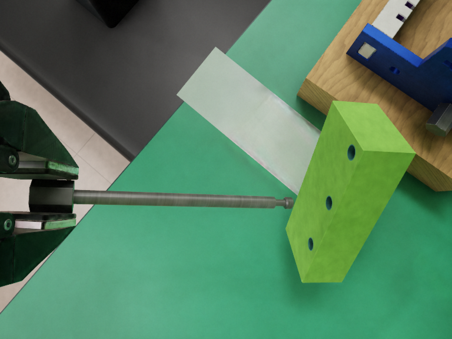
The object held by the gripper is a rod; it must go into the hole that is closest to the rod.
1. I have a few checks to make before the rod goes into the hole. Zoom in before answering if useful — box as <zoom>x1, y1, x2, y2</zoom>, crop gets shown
<zoom>240, 130, 380, 270</zoom>
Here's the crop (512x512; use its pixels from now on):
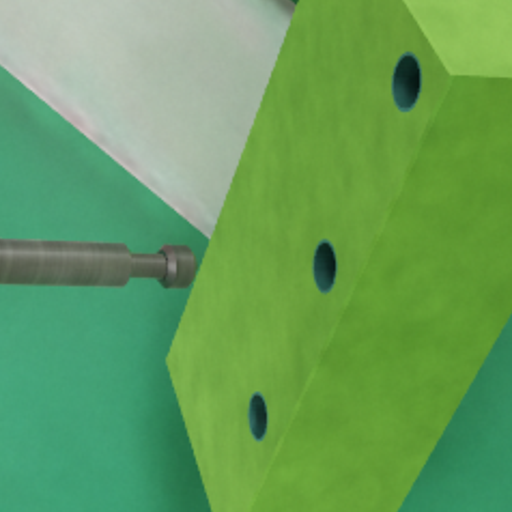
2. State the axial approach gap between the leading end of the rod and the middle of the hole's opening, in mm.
19.0 mm
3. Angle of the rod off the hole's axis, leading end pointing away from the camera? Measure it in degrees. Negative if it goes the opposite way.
8
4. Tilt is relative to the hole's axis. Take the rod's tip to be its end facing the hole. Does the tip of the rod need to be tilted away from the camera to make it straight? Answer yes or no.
no
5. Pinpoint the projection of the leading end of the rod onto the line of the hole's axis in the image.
(193, 262)
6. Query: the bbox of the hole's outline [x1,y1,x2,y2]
[314, 242, 335, 290]
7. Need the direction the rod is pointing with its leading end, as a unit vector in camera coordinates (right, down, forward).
[0.95, 0.05, 0.32]
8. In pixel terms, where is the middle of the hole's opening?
(324, 266)
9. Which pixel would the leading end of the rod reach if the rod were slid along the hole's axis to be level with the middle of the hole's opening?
(319, 270)
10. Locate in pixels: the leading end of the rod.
(189, 267)
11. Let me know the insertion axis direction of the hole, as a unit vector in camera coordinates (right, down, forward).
[0.98, 0.04, 0.19]
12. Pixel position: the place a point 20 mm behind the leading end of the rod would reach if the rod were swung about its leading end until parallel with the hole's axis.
(46, 263)
